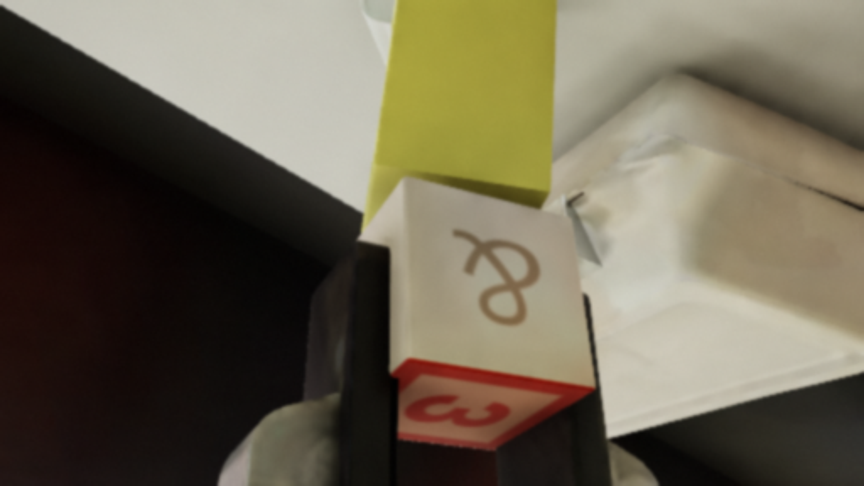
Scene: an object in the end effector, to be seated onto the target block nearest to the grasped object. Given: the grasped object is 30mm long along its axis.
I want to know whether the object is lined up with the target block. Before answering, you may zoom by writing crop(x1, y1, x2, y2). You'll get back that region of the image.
crop(270, 106, 650, 486)
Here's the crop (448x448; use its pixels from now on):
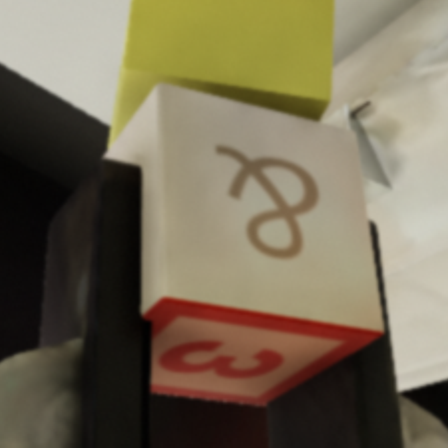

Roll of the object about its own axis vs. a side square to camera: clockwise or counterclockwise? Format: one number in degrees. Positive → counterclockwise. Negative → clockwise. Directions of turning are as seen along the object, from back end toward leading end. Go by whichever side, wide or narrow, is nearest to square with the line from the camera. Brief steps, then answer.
Across its leading end, its midline runs from (113,138) to (301,180)
Square to the camera, that would run from (107,165) to (316,155)
So it's rolled about 28° clockwise
Answer: -28

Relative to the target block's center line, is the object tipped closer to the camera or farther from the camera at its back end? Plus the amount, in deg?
5 degrees closer

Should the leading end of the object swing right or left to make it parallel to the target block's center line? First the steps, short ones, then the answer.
Leading end at (211,160)
30 mm back along its center line: (222,360)
If it were straight, that would be at (192,365)
The difference has a component of 28.4 px right
At about 7.76 px/mm, that's 28.4 / 7.76 = 3.7 mm
Its back end leans asin(3.7 / 30) = 7° that way, so its leading end points left
Answer: right

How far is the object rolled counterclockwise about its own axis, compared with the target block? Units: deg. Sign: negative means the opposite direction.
-17

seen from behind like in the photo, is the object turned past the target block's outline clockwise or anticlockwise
clockwise

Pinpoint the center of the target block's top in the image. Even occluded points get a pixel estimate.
(210,133)

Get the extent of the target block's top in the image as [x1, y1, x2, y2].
[104, 67, 334, 188]

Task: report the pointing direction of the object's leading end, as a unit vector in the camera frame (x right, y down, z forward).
[-0.03, -0.85, 0.52]

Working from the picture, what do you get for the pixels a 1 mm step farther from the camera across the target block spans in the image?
3.2

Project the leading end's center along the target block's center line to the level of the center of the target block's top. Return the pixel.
(214,133)

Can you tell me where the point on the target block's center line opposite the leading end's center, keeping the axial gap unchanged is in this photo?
(207,160)

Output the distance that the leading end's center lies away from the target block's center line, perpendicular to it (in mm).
0.6
